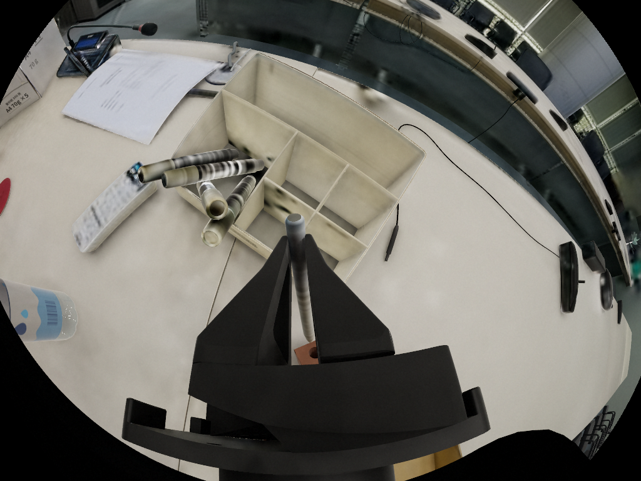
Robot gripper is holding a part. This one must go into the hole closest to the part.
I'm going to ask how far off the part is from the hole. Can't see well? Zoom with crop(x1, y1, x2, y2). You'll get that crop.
crop(260, 310, 360, 410)
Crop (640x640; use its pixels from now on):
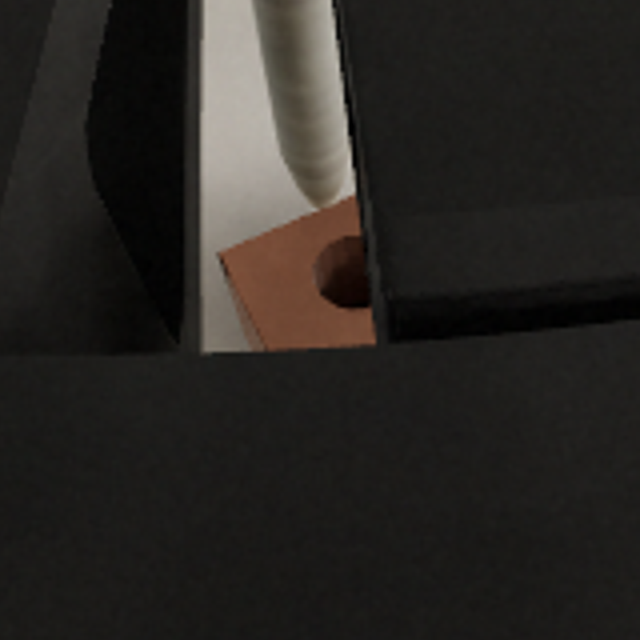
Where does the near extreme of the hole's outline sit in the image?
[360, 309]
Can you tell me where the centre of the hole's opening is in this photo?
[354, 272]
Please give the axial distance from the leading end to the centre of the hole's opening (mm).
28 mm
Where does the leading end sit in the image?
[322, 193]
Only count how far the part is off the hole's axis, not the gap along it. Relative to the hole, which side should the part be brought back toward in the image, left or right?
Right
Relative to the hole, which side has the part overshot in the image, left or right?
Left
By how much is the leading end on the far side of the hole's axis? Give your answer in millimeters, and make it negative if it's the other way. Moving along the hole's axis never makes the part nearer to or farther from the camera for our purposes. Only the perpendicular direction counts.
+2
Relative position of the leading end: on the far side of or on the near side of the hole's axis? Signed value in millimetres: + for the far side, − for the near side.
+2
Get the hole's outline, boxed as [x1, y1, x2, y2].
[313, 235, 396, 309]
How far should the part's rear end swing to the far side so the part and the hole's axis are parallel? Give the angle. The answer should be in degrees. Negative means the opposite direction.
-0.2
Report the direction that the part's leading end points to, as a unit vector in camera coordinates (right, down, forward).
[0.02, 0.75, 0.66]
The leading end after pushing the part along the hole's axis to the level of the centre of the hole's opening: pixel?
[333, 264]
